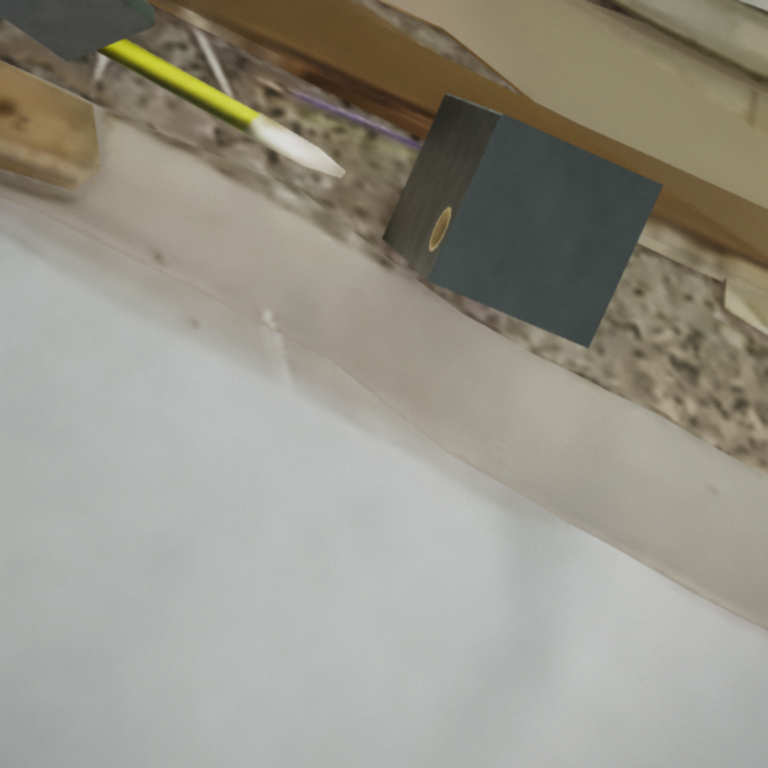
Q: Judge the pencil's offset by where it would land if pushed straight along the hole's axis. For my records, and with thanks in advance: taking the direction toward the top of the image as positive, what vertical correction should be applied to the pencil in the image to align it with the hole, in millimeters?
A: -2.8 mm
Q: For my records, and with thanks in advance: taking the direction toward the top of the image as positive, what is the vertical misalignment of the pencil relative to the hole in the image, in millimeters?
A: +2.8 mm
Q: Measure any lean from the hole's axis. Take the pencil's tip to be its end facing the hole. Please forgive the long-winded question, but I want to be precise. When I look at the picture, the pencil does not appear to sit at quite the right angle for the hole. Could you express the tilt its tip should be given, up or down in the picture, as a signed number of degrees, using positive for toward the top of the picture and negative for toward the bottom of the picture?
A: +6°
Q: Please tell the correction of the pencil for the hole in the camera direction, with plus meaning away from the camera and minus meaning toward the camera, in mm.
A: +4.0 mm
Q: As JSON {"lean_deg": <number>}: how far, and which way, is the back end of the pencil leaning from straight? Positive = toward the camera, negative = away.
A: {"lean_deg": -4}
